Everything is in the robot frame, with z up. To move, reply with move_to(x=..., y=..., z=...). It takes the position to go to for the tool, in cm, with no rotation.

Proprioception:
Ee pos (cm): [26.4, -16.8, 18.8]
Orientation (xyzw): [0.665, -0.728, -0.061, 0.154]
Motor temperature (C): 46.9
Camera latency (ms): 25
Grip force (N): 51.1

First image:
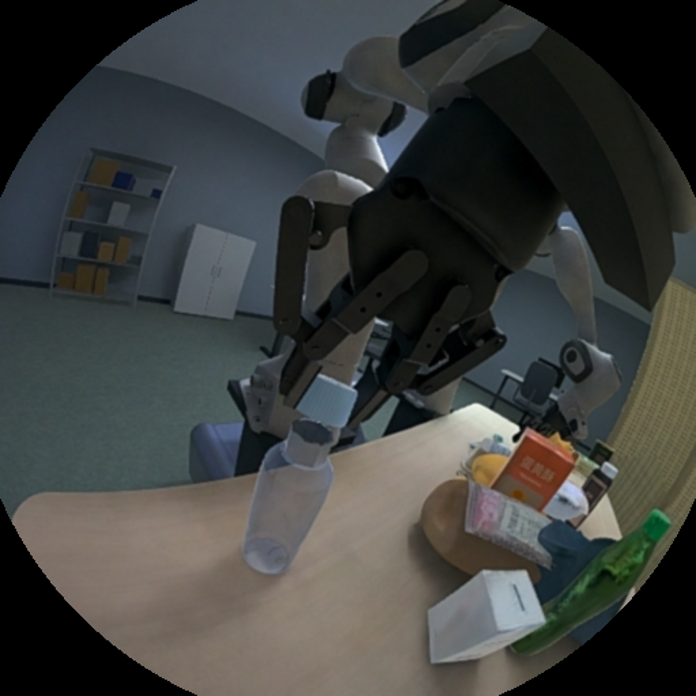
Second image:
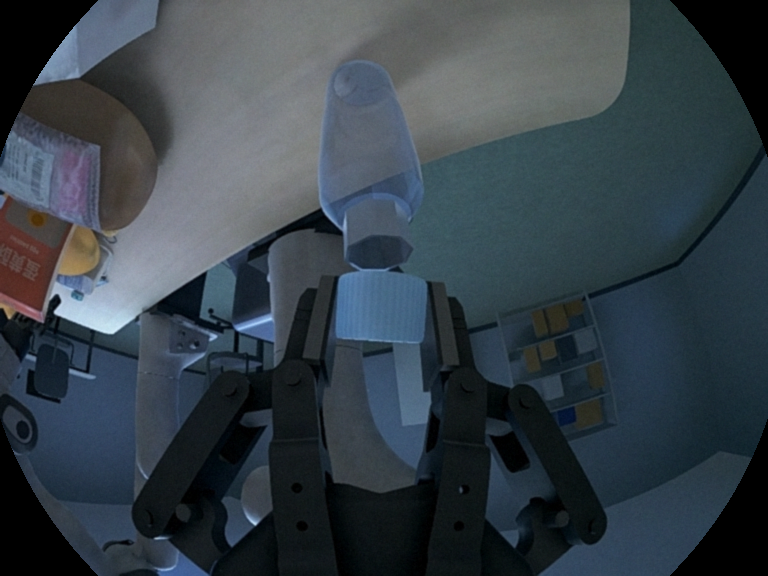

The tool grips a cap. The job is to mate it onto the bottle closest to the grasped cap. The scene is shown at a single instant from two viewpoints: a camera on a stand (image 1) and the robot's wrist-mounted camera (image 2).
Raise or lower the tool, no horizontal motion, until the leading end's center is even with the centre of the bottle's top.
move_to(x=26.4, y=-16.8, z=17.5)

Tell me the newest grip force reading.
51.1 N
